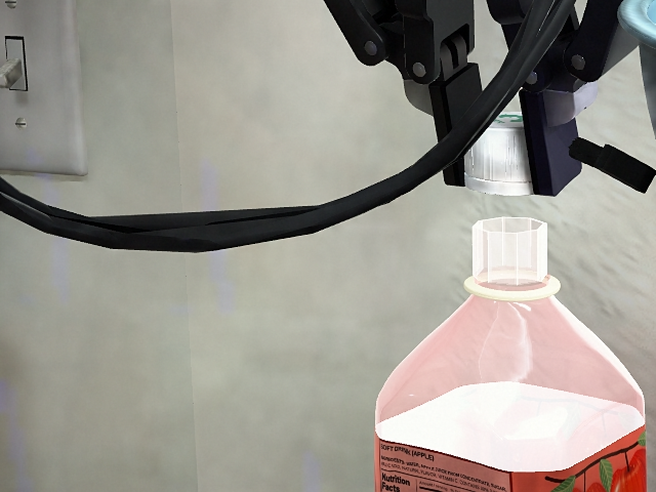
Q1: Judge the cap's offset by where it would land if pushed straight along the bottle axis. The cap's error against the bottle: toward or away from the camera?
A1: Away
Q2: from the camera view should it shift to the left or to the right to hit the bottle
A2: to the left
